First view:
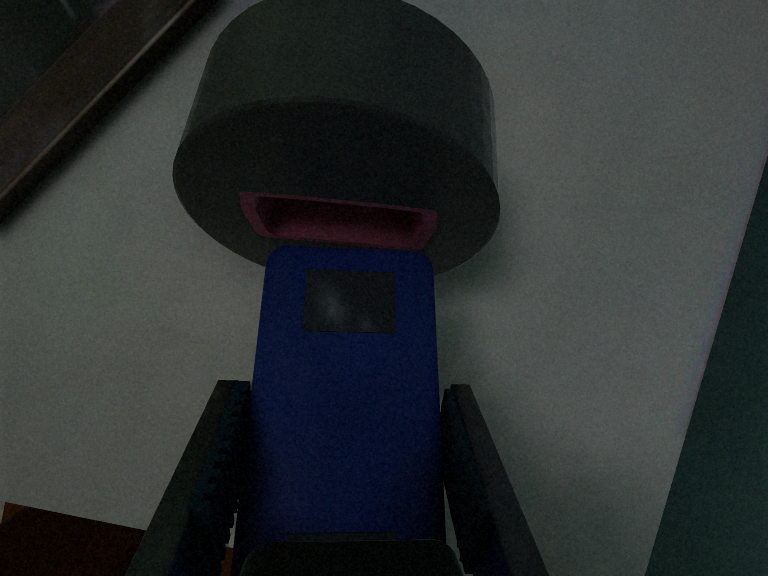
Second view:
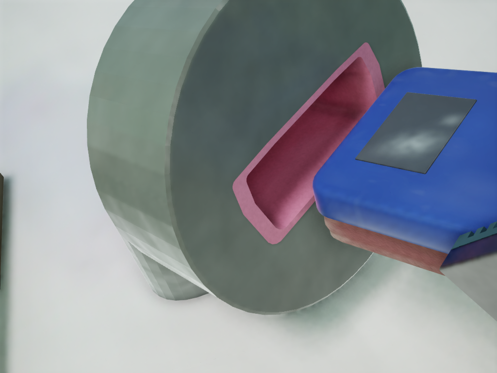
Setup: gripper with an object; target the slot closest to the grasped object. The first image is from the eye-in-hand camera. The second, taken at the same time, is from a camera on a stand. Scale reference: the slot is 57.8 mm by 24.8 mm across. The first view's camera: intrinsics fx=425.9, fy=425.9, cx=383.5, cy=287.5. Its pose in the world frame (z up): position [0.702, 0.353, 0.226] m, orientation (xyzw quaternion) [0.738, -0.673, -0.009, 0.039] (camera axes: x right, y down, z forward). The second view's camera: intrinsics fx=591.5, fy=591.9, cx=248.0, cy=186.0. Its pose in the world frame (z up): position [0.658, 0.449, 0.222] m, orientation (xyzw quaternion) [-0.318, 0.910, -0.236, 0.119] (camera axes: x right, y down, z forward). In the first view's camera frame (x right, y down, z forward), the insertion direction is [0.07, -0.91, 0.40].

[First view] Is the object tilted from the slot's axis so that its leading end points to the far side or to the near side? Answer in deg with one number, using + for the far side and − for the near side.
-1

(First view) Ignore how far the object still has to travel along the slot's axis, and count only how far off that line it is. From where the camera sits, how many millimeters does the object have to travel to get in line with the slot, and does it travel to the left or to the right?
5.3 mm, to the left

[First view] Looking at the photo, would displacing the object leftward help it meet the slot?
Yes

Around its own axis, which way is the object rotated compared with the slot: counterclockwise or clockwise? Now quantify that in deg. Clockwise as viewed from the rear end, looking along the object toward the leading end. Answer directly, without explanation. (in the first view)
Clockwise, 1°

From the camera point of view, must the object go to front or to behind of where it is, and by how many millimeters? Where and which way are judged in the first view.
To front, 4.5 mm

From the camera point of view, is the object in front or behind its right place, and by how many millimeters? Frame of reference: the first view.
Behind, 4.5 mm

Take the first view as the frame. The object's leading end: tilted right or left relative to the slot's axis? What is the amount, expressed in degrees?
Left, 4°
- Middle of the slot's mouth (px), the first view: (339, 223)
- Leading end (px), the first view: (351, 258)
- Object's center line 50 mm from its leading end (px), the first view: (346, 404)
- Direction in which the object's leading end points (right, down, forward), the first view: [0.00, -0.93, 0.37]
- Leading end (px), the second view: (362, 150)
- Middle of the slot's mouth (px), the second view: (320, 143)
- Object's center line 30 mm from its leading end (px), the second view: (459, 168)
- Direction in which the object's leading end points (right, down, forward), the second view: [-0.70, -0.20, 0.68]
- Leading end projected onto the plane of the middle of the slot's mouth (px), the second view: (335, 143)
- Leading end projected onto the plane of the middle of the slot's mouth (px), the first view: (353, 232)
